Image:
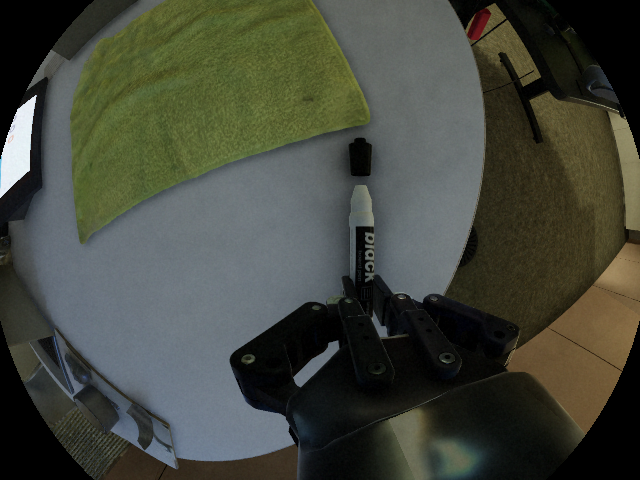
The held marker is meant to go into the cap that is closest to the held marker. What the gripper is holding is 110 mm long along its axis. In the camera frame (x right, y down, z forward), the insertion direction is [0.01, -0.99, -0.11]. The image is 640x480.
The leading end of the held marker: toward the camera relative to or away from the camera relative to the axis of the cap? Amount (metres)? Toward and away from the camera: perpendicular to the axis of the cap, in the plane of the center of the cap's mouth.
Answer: Unclear from this view: probably between 0.0220 m toward and 0.0030 m toward. A closer look or another angle would help.
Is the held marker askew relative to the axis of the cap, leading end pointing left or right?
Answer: Left
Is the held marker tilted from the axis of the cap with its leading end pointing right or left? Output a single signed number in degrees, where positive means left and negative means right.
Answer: +2
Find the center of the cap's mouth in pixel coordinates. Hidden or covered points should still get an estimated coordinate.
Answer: x=360, y=174
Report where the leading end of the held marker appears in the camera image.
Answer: x=360, y=186
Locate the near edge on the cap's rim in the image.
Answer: x=360, y=172
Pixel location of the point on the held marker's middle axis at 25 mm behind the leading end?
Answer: x=361, y=221
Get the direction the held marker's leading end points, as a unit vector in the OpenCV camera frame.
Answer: [-0.01, -1.00, -0.02]
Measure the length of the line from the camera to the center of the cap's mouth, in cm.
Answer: 17.1 cm
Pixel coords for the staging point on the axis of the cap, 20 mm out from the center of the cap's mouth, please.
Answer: x=360, y=201
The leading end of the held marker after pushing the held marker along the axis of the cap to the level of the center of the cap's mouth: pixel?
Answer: x=360, y=172
